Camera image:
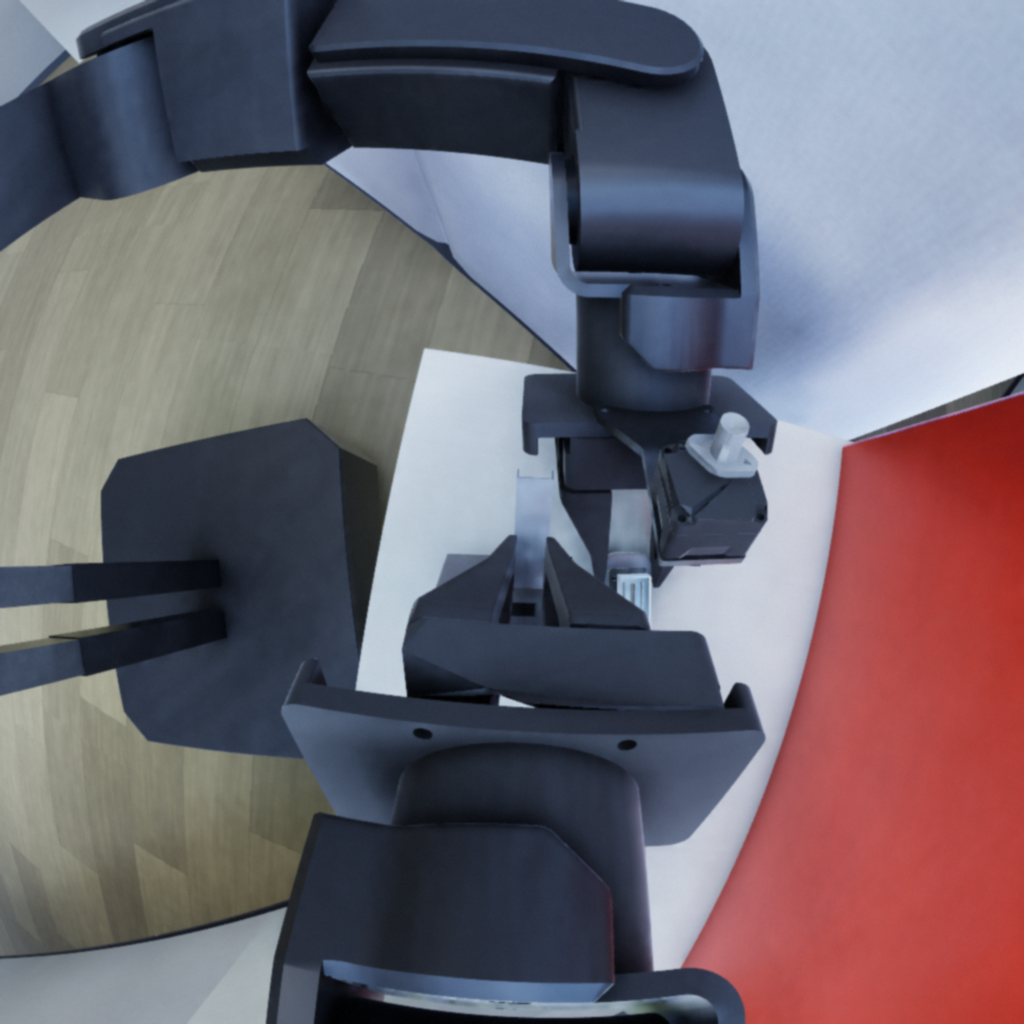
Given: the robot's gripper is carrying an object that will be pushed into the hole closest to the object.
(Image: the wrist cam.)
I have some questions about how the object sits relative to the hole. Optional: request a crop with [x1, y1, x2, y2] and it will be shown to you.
[410, 420, 610, 620]
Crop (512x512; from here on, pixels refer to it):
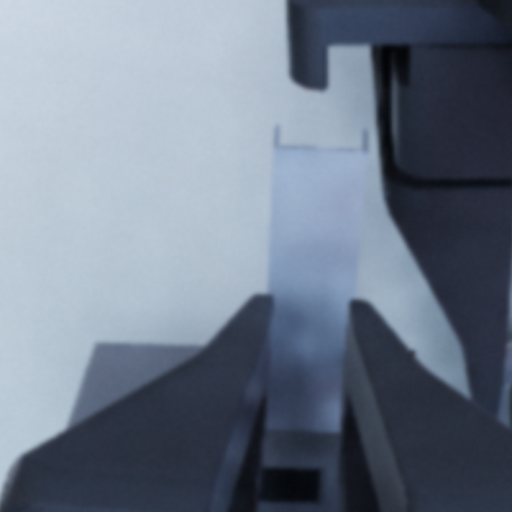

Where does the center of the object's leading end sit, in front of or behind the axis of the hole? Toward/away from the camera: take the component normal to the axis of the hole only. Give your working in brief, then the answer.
Leading end at (302, 417), hole at (272, 484)
Gap along the axis ≈ 2.9 mm
Pushed straight in, it lands at (302, 431)
Its miss has a component of 52.4 px away from the viewer
Scale that way ≈ 4.0 px/mm
Offset = 52.4 / 4.0 = 13.1 mm
Answer: behind

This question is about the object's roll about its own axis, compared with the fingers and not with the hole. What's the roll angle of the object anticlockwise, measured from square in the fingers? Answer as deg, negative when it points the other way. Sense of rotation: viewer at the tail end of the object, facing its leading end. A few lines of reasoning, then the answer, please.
Across its leading end, its midline runs from (262, 414) to (342, 419)
Square in the fingers, that would run from (262, 414) to (342, 419)
So it's rolled about 0°
Answer: 0

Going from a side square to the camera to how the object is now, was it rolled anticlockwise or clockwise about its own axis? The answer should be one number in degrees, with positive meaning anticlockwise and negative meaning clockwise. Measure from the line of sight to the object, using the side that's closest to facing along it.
1

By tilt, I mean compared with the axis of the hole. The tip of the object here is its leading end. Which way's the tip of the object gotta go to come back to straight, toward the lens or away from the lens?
Toward

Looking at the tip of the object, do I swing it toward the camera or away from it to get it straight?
Toward

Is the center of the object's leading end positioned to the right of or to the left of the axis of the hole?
right

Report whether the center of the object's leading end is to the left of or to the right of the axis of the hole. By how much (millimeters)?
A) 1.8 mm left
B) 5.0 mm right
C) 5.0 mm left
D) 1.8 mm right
B

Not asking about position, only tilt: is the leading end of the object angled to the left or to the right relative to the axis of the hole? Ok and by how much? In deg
left, 3°

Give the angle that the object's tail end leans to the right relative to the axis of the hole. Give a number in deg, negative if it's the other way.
3
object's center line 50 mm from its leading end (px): (320, 144)
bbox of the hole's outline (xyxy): [222, 466, 320, 502]
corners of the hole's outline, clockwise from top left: (228, 466), (320, 469), (317, 502), (222, 499)
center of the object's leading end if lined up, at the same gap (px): (271, 470)
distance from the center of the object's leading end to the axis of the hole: 14.0 mm
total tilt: 6°
